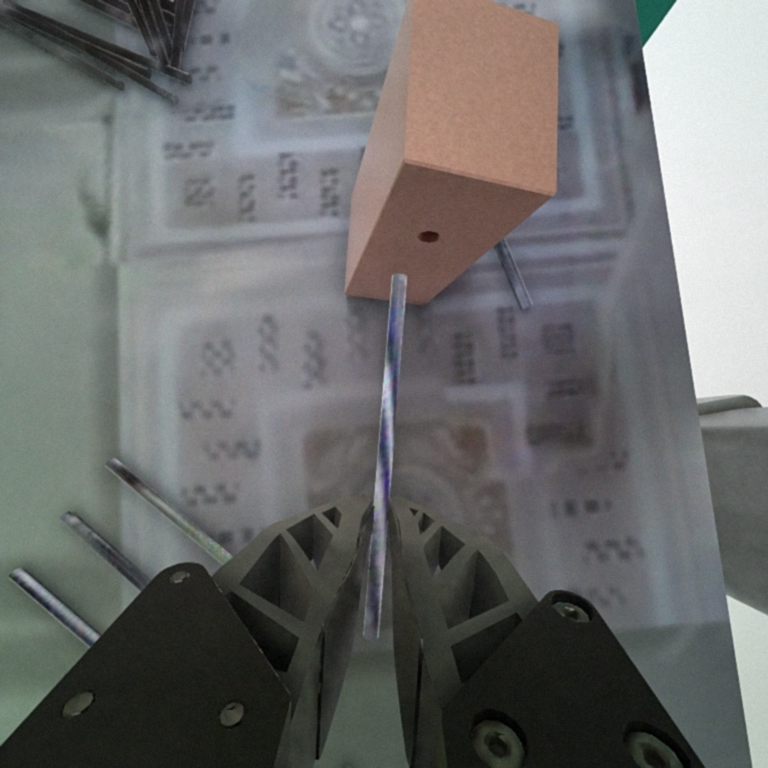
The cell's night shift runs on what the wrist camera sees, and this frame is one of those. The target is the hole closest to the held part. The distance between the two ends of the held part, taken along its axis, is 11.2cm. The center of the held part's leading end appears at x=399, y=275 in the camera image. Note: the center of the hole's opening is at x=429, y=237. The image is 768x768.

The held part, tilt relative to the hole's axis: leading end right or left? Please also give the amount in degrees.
right, 1°

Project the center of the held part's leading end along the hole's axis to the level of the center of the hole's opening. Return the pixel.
x=401, y=245

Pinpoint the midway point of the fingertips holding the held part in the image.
x=381, y=509

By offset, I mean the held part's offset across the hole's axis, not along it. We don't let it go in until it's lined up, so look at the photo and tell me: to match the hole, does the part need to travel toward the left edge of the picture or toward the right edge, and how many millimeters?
Toward the right edge, 8 mm

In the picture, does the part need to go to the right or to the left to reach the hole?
It needs to go to the right.

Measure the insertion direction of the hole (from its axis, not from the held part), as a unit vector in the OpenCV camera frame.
[0.06, -0.99, 0.11]

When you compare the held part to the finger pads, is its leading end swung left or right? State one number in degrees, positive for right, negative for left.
1

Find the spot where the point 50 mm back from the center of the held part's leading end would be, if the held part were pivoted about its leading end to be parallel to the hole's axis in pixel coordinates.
x=390, y=436

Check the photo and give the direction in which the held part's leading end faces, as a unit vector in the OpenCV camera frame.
[0.08, -1.00, 0.02]

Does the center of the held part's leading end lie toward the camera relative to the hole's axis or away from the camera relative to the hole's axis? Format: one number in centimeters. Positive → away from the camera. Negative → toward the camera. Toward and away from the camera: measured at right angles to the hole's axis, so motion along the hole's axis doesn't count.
0.6

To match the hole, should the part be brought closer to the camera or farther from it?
Closer

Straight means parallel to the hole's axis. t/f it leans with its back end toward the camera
false

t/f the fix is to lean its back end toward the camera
true
